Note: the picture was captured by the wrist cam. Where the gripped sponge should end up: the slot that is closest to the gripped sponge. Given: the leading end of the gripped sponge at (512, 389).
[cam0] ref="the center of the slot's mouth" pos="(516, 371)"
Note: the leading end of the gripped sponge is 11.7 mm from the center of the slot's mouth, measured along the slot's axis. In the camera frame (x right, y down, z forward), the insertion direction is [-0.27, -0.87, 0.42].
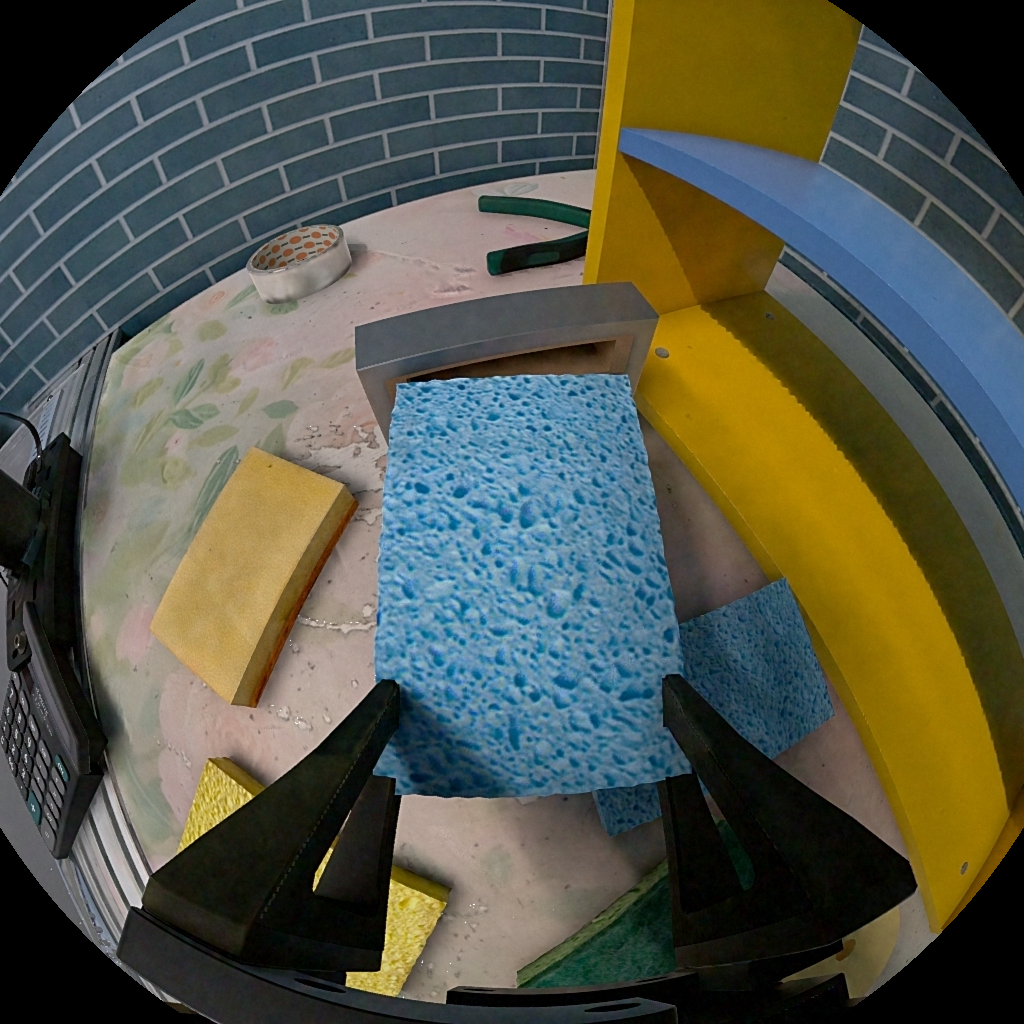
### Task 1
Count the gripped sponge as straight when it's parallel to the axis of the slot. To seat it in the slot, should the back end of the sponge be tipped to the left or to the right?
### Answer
right

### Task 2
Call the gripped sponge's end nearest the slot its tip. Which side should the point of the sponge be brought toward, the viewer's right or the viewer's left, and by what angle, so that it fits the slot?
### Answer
The viewer's left, 13°

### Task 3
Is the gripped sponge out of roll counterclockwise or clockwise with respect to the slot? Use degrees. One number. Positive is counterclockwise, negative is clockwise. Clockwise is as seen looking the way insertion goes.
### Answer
2

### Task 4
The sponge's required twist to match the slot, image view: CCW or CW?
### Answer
CW

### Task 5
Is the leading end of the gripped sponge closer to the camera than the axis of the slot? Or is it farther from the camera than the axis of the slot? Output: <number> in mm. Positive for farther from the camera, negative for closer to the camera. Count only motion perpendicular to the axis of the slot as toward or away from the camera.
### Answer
-4.6
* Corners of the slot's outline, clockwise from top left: (405, 378), (616, 339), (609, 371), (415, 409)
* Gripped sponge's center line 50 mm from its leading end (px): (521, 528)
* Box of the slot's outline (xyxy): [405, 339, 616, 409]
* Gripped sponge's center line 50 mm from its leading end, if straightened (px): (561, 520)
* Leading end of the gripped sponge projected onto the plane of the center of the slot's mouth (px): (503, 366)
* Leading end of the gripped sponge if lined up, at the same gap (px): (525, 394)
